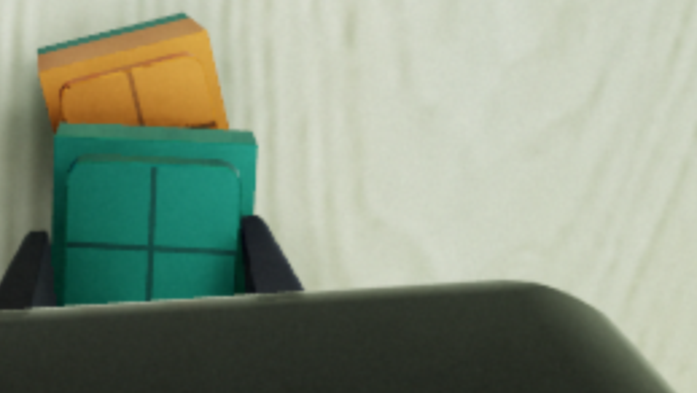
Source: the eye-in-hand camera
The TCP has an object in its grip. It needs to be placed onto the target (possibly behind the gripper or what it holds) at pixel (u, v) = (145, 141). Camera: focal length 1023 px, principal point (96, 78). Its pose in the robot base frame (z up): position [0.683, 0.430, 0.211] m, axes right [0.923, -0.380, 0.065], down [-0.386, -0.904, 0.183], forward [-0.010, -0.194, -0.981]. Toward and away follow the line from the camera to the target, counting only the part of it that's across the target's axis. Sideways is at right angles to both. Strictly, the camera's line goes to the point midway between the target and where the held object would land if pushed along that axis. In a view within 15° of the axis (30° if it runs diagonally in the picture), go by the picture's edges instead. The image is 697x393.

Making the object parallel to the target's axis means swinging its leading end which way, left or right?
left
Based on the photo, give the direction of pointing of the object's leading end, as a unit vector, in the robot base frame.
[0.12, -0.05, -0.99]
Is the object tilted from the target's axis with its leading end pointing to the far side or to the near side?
far side
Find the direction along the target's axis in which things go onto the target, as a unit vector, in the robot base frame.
[0.00, 0.00, -1.00]
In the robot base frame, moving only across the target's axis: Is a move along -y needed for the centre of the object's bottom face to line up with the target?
no
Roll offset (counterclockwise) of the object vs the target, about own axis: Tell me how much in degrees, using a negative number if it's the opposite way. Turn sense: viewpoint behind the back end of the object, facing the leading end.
-15
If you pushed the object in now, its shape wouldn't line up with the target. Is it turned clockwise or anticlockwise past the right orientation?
It's turned clockwise past it.
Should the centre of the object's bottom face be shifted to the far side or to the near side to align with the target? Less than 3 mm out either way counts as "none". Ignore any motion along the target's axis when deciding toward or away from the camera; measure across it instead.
near side
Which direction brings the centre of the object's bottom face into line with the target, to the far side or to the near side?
near side
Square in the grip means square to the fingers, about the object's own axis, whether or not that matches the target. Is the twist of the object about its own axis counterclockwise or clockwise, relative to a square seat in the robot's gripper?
clockwise
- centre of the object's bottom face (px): (152, 219)
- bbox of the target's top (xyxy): [54, 51, 233, 228]
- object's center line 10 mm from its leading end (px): (151, 239)
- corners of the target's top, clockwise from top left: (54, 87), (202, 51), (233, 192), (90, 228)
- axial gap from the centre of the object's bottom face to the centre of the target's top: 15 mm
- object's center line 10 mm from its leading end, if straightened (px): (159, 239)
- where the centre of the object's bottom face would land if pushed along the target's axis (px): (142, 192)
